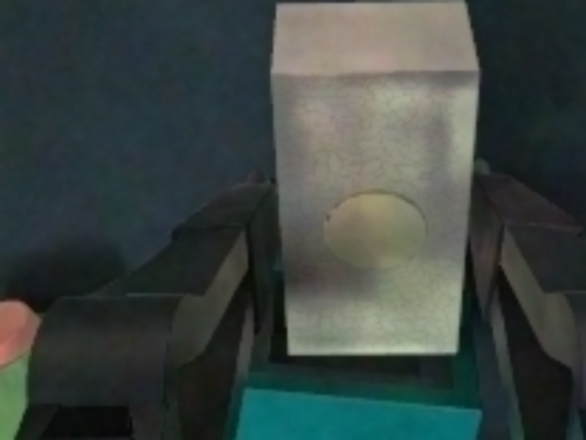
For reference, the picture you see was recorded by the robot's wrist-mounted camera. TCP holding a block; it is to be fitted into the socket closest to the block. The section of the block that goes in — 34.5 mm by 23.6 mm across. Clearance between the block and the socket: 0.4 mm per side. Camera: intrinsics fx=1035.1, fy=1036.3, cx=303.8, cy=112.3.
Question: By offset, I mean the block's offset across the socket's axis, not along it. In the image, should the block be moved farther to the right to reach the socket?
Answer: No

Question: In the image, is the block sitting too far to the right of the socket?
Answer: Yes

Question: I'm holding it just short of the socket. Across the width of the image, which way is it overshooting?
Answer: To the right.

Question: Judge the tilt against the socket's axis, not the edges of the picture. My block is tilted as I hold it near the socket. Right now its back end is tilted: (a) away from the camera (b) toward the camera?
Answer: b

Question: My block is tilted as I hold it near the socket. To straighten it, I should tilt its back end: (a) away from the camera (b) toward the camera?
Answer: a

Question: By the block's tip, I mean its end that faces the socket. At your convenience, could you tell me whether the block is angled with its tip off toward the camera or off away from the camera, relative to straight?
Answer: Away

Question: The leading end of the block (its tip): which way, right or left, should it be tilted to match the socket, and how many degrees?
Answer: Left, 6°

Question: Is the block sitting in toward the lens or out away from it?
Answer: in

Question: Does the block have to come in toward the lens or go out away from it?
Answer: out

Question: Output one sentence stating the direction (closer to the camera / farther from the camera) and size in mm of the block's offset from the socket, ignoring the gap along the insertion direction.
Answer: The block is 1.5 mm closer to the camera.
